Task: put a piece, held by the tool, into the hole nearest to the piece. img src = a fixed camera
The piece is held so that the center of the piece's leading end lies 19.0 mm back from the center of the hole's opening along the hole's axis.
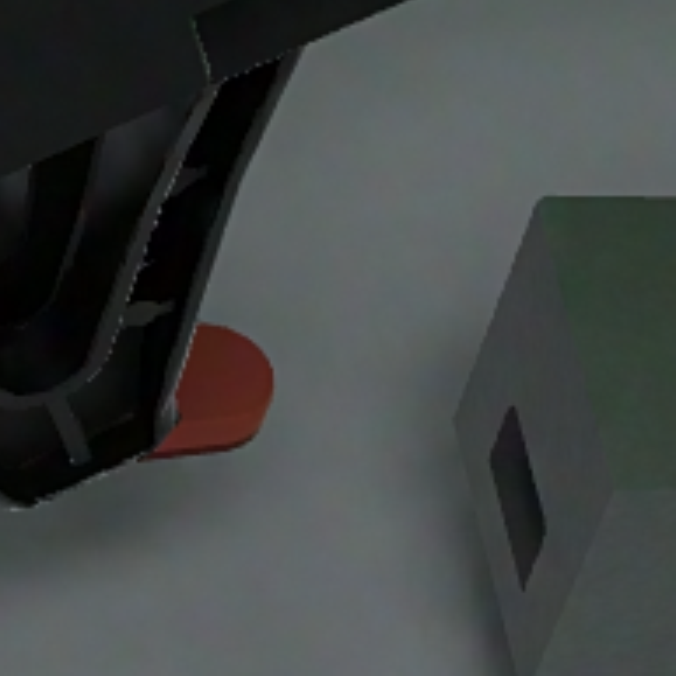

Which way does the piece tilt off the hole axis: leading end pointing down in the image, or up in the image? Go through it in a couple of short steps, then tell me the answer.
Leading end at (266, 378)
10 mm back along its center line: (144, 392)
If it were straight, that would be at (136, 378)
The difference has a component of 14.1 px down in the image
At about 13.57 px/mm, that's 14.1 / 13.57 = 1.0 mm
Its back end leans asin(1.0 / 10) = 6° that way, so its leading end points up in the image
So: Up

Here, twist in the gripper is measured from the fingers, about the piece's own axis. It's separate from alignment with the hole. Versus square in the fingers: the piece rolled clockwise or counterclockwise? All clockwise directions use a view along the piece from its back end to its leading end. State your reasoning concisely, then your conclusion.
Across its leading end, its midline runs from (250, 343) to (282, 413)
Square in the fingers, that would run from (249, 346) to (283, 410)
So it's rolled about 5° clockwise
So: Clockwise

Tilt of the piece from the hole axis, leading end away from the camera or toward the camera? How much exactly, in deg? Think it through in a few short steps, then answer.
If it were straight, the piece would be seen about 74° from end-on
It's seen about 65° from end-on
Its back end leans 74 - 65 = 9° toward the camera, so its leading end points away from the camera
So: Away, 9°

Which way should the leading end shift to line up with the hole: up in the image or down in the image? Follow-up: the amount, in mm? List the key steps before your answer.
Leading end at (266, 378), hole at (517, 494)
Gap along the axis ≈ 19.0 mm
Pushed straight in, it lands at (508, 378)
Its miss has a component of 116.3 px up in the image
Scale that way ≈ 13.3 px/mm
Offset = 116.3 / 13.3 = 8.7 mm
So: Down, 8.7 mm

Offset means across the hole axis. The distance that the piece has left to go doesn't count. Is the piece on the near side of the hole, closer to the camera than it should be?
No

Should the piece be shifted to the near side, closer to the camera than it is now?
Yes

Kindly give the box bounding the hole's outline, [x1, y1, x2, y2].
[488, 396, 548, 593]

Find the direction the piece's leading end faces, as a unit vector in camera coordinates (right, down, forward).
[0.90, -0.13, 0.42]

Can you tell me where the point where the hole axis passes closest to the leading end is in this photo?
(275, 496)
